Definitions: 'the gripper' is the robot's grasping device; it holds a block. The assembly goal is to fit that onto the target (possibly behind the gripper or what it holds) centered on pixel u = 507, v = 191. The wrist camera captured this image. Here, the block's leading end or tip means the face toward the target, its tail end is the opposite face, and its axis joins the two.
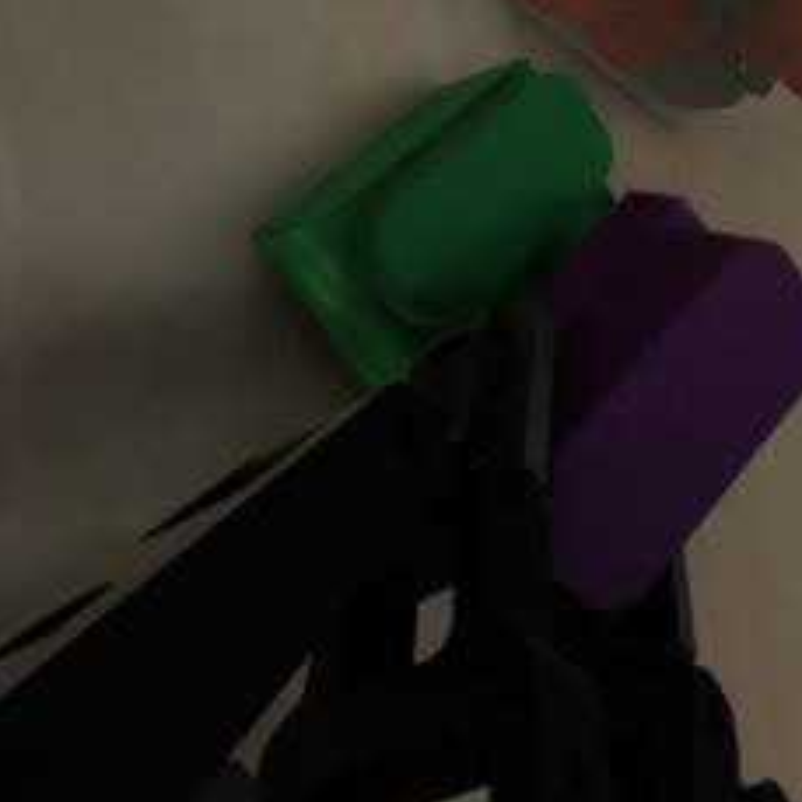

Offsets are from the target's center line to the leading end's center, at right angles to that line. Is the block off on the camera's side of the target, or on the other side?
the other side

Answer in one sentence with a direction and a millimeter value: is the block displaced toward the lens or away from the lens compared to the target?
It is displaced 8.1 mm away from the lens.

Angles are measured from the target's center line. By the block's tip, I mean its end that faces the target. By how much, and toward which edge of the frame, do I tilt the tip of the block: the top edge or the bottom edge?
9° toward the bottom edge

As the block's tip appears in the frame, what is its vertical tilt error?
Tip tilted up

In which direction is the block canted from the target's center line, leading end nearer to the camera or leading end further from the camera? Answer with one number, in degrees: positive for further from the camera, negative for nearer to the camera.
8

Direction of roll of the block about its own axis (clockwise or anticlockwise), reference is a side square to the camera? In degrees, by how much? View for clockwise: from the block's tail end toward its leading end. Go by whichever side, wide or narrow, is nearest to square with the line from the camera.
clockwise, 22°

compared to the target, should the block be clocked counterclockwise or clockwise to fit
clockwise

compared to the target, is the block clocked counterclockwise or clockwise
counterclockwise

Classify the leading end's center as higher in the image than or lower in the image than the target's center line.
lower

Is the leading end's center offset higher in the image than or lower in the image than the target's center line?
lower

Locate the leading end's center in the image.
(565, 356)

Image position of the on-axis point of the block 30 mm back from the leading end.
(657, 401)

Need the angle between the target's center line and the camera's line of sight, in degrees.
34°

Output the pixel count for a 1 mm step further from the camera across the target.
4.3

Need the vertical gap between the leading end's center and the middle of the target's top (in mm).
8.1 mm

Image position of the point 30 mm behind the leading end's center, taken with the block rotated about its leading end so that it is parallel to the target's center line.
(677, 371)

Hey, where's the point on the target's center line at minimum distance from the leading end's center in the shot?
(531, 188)

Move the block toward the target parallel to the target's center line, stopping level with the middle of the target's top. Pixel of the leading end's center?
(540, 353)
